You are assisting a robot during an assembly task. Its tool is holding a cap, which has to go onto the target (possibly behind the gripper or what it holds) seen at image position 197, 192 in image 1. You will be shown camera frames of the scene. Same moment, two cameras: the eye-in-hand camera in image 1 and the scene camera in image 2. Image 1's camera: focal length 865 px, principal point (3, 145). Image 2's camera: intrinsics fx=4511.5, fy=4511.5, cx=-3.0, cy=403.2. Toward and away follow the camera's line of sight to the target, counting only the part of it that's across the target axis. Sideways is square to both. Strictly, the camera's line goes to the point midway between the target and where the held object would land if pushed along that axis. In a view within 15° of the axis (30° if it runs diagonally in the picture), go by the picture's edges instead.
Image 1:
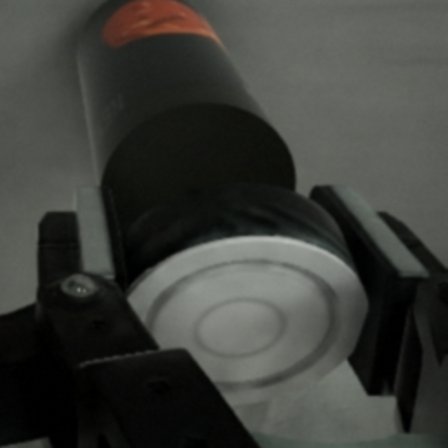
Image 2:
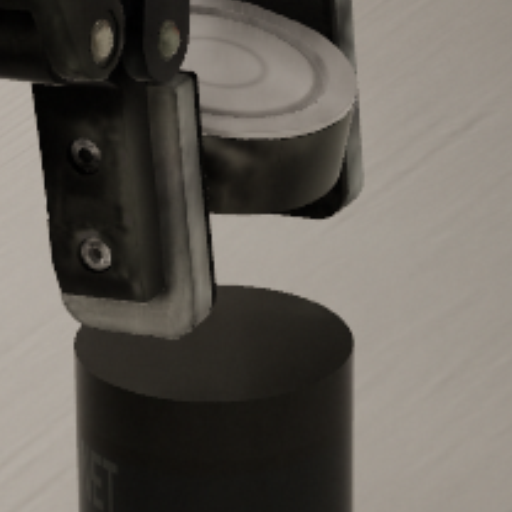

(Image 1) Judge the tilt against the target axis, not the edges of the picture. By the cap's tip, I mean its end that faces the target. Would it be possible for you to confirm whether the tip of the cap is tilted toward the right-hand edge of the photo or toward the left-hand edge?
It is tilted toward the right-hand edge.

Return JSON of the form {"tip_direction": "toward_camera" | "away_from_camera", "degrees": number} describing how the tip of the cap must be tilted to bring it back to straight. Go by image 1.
{"tip_direction": "away_from_camera", "degrees": 11.3}

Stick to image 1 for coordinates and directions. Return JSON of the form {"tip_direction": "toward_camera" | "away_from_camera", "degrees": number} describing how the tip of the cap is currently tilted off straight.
{"tip_direction": "toward_camera", "degrees": 11.3}

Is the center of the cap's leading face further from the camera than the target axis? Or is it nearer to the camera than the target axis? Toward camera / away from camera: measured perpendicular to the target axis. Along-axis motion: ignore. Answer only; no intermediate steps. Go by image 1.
nearer

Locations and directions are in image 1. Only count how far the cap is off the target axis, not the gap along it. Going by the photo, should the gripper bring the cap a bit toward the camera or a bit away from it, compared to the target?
A bit away from the camera, 1.6 mm.
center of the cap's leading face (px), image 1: (225, 271)
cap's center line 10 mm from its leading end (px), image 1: (236, 316)
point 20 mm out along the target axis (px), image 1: (217, 244)
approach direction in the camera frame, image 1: [0.02, -0.43, 0.90]
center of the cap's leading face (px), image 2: (199, 141)
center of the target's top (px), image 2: (213, 341)
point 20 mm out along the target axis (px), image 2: (212, 213)
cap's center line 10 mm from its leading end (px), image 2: (212, 79)
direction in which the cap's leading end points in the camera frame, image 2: [-0.15, 0.84, 0.53]
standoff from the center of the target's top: 31.0 mm
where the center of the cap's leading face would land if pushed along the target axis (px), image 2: (202, 342)
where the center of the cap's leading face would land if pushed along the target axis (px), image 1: (193, 186)

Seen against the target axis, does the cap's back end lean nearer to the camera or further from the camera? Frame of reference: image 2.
nearer

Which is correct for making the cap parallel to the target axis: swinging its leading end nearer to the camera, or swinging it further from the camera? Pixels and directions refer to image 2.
nearer
